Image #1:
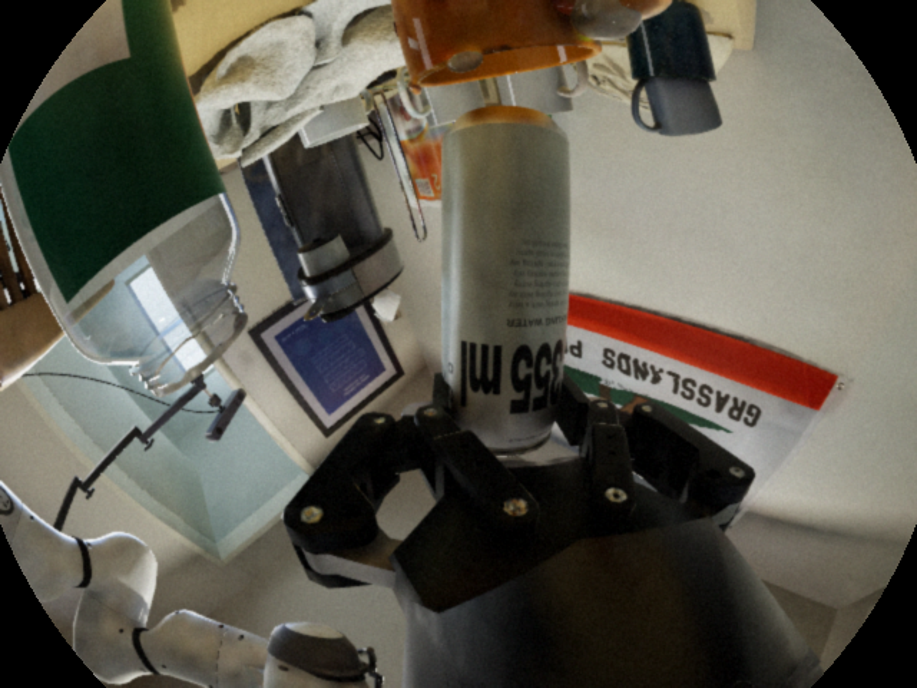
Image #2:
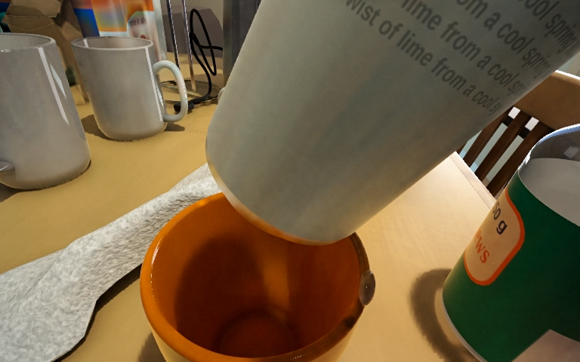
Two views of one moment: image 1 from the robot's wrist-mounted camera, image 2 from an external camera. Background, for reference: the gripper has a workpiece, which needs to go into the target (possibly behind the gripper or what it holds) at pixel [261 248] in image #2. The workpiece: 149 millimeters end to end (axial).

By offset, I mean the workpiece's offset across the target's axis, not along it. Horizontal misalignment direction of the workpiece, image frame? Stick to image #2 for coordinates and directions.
right

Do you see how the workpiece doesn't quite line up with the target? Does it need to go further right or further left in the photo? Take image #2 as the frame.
It needs to go further left.

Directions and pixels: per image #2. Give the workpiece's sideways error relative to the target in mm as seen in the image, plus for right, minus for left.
+5.4 mm

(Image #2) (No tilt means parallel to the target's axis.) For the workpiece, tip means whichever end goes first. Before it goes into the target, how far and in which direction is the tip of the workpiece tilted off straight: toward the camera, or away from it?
10° away from the camera

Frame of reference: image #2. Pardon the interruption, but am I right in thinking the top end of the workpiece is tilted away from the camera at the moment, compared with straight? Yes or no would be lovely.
No

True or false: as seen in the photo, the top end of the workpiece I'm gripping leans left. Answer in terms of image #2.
False

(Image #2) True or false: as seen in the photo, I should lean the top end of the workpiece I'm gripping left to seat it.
True

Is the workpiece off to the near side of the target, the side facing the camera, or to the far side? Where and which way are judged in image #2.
far

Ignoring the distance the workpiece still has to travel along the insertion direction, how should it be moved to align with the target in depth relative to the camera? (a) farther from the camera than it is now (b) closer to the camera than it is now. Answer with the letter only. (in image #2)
b
